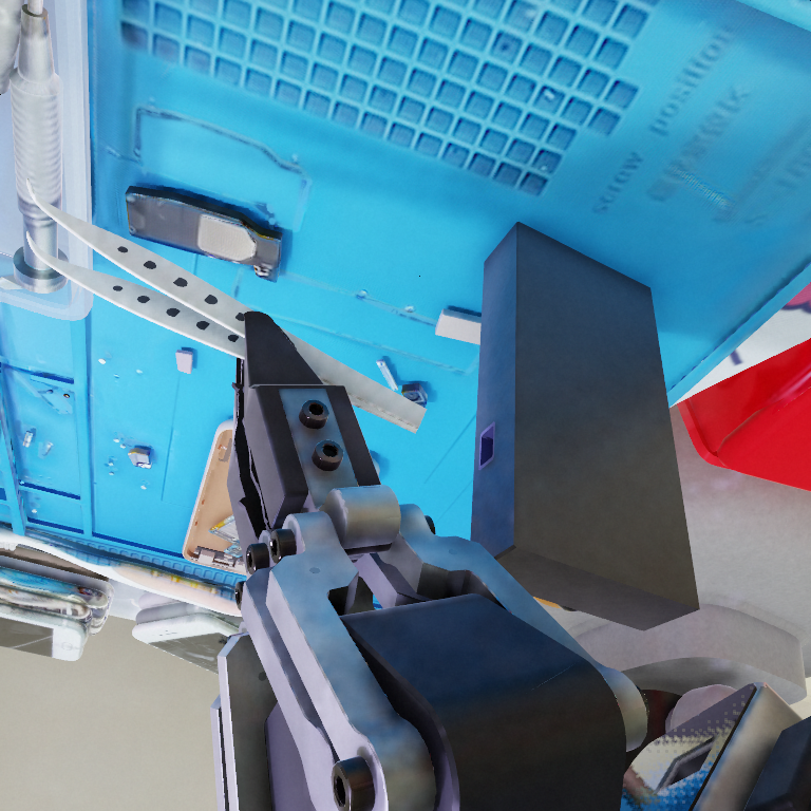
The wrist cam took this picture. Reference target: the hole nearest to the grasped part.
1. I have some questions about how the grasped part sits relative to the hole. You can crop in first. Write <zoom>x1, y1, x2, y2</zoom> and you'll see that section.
<zoom>260, 300, 510, 550</zoom>
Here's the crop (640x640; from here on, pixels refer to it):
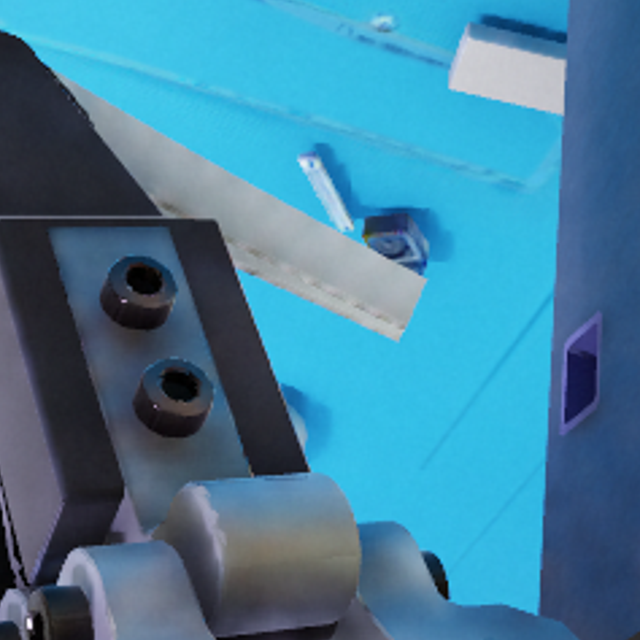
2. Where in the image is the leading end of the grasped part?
(412, 310)
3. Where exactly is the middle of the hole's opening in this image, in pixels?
(581, 373)
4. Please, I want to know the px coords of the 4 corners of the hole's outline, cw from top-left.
(567, 347), (598, 320), (595, 399), (563, 426)
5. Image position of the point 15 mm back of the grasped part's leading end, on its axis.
(271, 239)
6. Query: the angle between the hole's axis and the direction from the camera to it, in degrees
64.8
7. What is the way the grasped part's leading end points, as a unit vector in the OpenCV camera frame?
[0.89, 0.45, 0.02]
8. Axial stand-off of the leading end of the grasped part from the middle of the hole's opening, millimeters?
18.8 mm
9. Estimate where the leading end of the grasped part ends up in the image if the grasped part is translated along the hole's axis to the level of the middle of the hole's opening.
(581, 375)
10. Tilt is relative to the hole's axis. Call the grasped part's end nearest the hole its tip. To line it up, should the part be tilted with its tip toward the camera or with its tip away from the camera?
Tilt it 16.7° with its tip away from the camera.
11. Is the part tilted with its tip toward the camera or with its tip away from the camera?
It's tilted 16.7° with its tip toward the camera.
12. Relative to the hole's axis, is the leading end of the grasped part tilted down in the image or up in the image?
down
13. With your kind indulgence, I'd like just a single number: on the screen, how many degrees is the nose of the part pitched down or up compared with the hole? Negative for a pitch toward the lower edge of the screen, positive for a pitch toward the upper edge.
-5.6°
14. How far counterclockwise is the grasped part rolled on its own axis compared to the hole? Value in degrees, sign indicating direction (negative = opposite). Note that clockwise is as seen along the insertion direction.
9.1
